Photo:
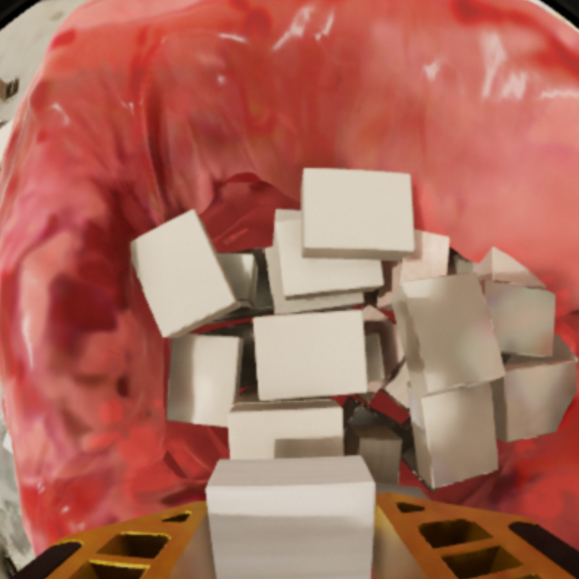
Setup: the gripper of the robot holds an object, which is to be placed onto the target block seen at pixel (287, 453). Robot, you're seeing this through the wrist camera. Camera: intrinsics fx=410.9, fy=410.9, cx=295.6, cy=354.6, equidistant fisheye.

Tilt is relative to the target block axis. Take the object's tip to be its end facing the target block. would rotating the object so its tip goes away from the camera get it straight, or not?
yes
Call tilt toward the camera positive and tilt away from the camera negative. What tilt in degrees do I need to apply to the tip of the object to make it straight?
-4°
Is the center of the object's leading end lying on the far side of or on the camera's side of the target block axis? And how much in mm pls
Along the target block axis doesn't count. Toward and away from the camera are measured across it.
7.6 mm to the far side
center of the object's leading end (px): (291, 506)
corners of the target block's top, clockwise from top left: (226, 411), (343, 406), (345, 490), (232, 495)
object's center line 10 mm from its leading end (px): (292, 525)
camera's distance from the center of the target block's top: 12.8 cm
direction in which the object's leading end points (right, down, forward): [-0.02, -0.10, 0.99]
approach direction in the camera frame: [-0.03, -0.03, 1.00]
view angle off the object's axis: 27 degrees
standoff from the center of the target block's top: 24.7 mm
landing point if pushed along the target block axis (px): (290, 476)
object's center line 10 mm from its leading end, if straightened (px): (292, 522)
